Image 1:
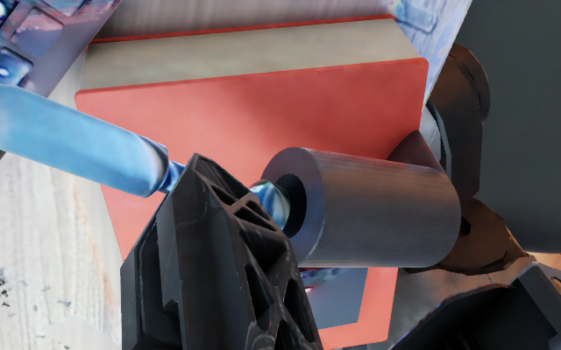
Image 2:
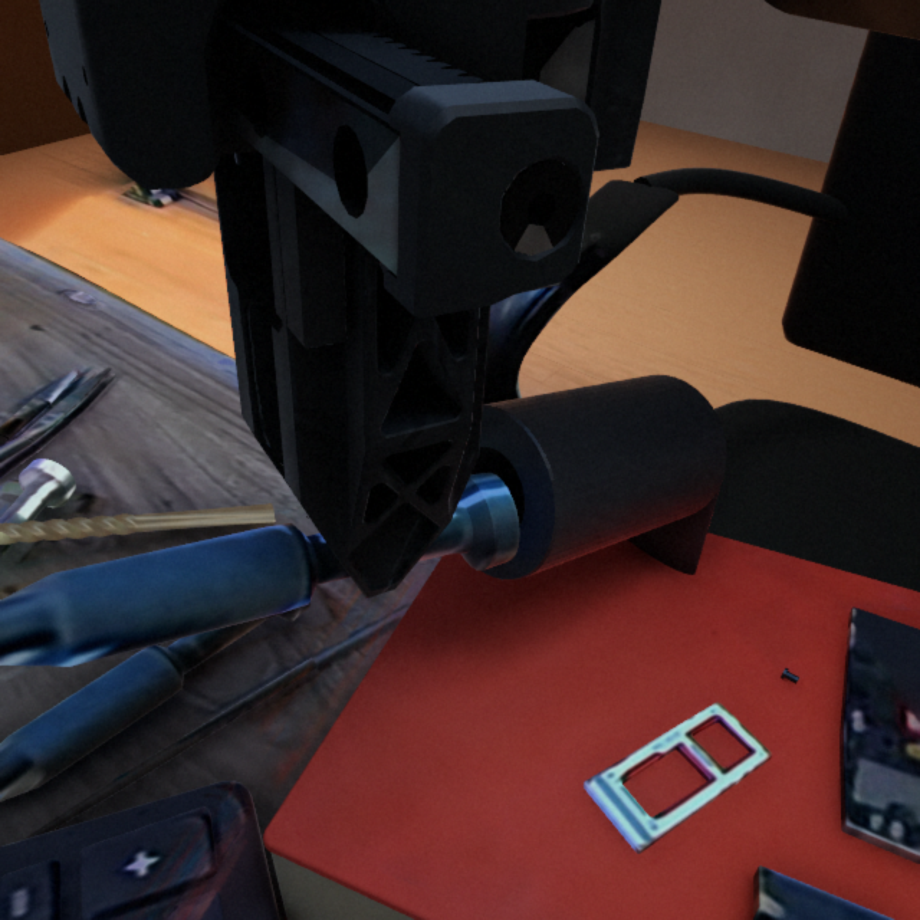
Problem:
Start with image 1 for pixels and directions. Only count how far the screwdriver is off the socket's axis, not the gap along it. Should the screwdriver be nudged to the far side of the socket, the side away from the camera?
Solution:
No

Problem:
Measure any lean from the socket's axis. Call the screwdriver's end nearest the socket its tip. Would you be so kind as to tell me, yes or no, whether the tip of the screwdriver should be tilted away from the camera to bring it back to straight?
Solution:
No

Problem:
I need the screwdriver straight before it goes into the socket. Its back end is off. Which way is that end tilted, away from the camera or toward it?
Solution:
Toward the camera.

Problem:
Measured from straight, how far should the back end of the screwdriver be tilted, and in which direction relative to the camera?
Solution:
3°, away from the camera

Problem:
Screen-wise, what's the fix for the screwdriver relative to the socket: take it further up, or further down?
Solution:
Take it further up on the screen.

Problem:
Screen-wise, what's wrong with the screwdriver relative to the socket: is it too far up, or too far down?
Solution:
It's too far down on the screen.

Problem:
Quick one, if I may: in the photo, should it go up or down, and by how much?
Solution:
Up, 2.8 mm

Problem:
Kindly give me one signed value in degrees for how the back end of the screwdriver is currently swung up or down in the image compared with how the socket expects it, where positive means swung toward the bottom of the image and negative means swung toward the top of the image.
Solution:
-14°
